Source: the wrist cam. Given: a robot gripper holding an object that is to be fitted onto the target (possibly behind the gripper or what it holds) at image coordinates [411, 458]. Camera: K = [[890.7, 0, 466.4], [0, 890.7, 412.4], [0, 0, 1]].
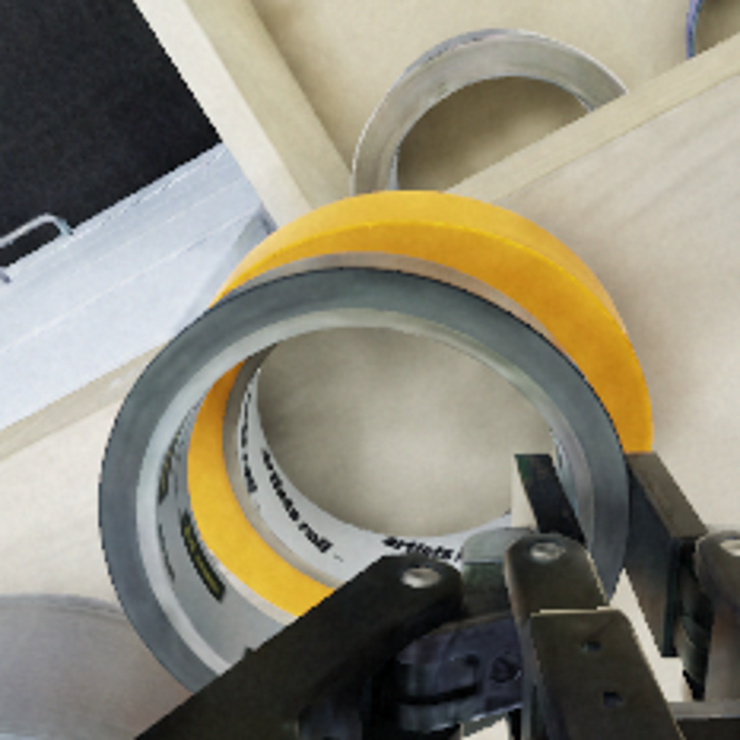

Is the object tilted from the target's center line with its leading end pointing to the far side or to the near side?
Far side
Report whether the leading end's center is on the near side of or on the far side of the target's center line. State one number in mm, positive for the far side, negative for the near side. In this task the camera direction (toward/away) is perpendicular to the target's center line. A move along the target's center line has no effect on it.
-2
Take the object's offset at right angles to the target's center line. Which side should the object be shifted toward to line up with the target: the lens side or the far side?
the far side
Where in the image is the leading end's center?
(374, 483)
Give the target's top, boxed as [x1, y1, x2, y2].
[165, 221, 653, 644]
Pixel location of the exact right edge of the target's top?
(649, 477)
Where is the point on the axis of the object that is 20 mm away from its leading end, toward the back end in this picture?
(369, 523)
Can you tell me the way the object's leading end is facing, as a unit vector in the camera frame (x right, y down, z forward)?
[-0.06, -0.29, 0.95]
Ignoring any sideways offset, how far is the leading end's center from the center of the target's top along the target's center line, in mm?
14 mm
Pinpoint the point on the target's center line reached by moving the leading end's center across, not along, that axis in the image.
(409, 492)
